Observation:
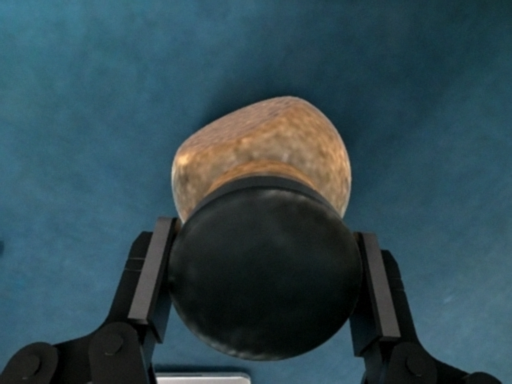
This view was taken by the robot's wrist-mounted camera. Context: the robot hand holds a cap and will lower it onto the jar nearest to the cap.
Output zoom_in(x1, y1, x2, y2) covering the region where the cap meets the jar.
zoom_in(140, 120, 400, 380)
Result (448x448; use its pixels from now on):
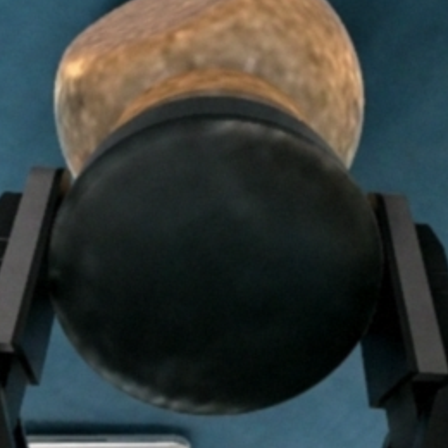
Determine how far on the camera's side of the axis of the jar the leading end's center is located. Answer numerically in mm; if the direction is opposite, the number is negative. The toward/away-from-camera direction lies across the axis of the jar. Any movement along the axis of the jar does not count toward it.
-4.9
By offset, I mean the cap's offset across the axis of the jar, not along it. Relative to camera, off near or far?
Far
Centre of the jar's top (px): (214, 198)
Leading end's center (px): (213, 240)
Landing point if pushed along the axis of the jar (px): (211, 216)
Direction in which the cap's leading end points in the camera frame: [0.00, -0.27, 0.96]
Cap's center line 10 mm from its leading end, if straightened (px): (214, 270)
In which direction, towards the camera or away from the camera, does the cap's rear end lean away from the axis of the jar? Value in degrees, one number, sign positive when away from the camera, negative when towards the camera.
-10
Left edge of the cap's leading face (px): (65, 248)
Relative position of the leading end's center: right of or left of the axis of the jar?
Left
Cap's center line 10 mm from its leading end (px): (214, 263)
